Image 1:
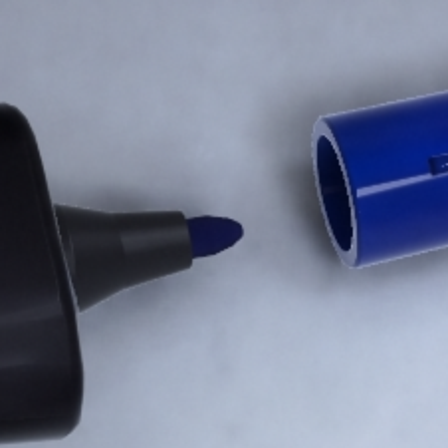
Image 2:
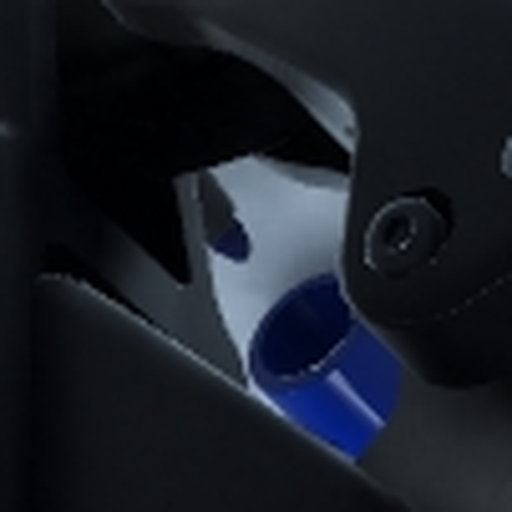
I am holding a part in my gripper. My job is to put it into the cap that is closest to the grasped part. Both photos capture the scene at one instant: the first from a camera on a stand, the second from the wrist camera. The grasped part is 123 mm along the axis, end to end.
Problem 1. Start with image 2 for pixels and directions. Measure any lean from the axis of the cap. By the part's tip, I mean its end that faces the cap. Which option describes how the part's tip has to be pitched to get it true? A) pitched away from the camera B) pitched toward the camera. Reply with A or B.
B
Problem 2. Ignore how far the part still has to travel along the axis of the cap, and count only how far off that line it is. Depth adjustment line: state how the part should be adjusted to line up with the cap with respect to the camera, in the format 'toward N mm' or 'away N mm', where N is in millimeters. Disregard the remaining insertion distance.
toward 2.4 mm
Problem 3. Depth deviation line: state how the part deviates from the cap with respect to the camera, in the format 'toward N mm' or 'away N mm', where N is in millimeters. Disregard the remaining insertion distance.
away 2.4 mm
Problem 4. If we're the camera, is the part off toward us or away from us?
away from us
